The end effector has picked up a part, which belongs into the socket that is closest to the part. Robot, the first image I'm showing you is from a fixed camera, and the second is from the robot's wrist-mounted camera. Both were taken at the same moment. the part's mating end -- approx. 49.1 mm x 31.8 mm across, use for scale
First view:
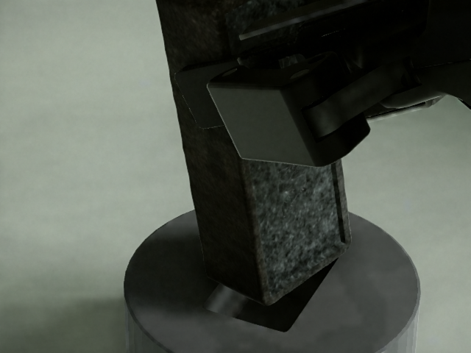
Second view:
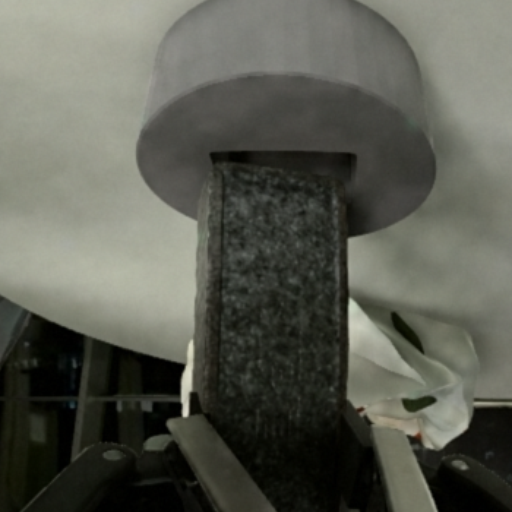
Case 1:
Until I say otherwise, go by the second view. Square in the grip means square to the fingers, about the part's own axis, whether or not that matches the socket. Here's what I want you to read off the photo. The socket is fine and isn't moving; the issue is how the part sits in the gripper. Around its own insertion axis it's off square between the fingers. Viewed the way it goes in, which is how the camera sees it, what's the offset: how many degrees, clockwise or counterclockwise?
6 degrees clockwise

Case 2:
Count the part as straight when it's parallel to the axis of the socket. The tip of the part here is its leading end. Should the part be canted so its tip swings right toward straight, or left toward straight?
Right

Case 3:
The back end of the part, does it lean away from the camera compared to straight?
Yes

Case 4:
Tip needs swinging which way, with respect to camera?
Away from the camera.

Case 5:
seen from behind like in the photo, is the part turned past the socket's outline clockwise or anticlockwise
clockwise

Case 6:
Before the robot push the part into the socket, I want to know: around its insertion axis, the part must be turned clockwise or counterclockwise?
Counterclockwise

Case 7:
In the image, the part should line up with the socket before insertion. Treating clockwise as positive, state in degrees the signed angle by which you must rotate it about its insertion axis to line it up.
-21°

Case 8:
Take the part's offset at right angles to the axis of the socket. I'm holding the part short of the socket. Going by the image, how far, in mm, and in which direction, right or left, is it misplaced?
6.2 mm, left
